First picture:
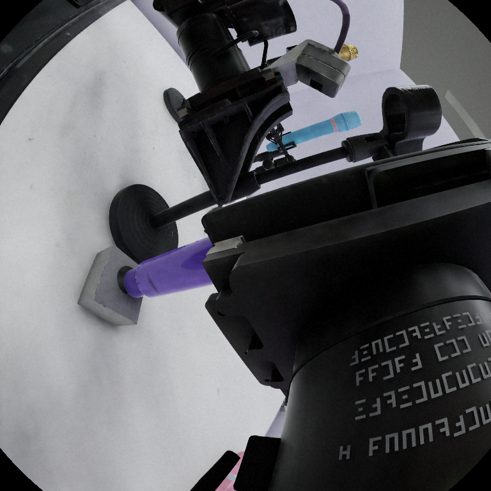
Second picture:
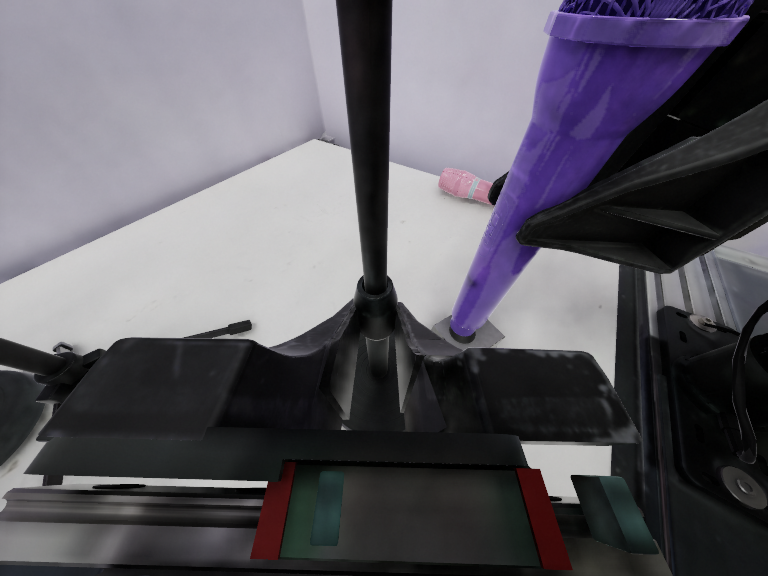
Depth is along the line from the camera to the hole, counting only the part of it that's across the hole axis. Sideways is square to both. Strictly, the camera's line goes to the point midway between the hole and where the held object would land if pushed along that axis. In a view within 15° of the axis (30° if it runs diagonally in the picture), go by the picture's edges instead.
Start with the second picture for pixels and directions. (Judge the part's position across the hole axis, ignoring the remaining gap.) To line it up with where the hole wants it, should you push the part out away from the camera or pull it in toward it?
Pull in
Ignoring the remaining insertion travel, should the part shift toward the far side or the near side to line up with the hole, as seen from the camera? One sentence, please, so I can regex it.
It should shift toward the near side.
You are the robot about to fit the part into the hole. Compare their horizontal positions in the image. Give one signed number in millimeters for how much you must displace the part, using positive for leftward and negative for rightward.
-2.9 mm
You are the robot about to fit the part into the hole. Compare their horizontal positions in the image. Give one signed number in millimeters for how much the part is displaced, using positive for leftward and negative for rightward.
+2.9 mm
